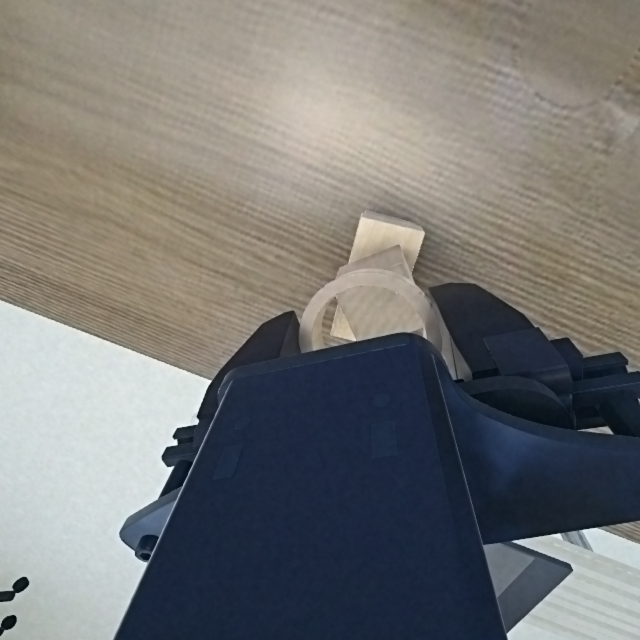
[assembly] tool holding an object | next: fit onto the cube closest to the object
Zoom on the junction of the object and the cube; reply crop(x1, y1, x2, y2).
crop(240, 210, 460, 430)
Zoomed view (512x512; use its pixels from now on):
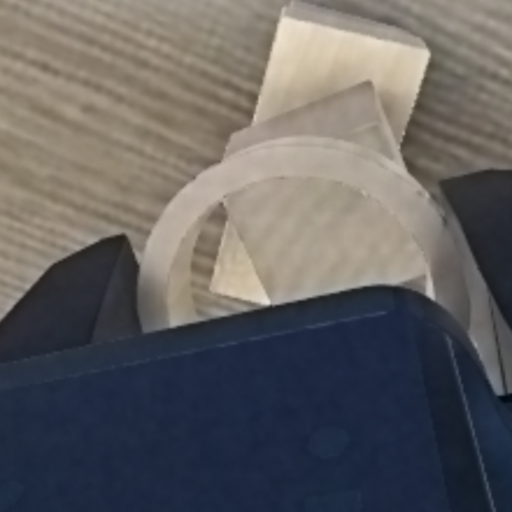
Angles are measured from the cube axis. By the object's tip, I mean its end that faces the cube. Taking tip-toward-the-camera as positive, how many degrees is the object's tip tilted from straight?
-12 degrees
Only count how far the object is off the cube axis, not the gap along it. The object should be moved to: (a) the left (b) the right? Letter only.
b
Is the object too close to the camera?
Yes.
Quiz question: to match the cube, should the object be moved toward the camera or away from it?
Away from it
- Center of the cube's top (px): (326,227)
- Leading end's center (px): (305,281)
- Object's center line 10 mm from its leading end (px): (300,298)
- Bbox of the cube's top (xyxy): [211, 116, 440, 326]
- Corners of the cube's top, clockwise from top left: (211,182), (383,116), (440,272), (275,326)
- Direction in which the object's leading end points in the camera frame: [0.20, -0.19, 0.96]
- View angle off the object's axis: 13°
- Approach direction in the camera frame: [0.13, -0.39, 0.91]
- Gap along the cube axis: 2.57 cm
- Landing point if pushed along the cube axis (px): (307,218)
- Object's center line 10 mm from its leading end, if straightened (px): (304,313)
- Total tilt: 12°
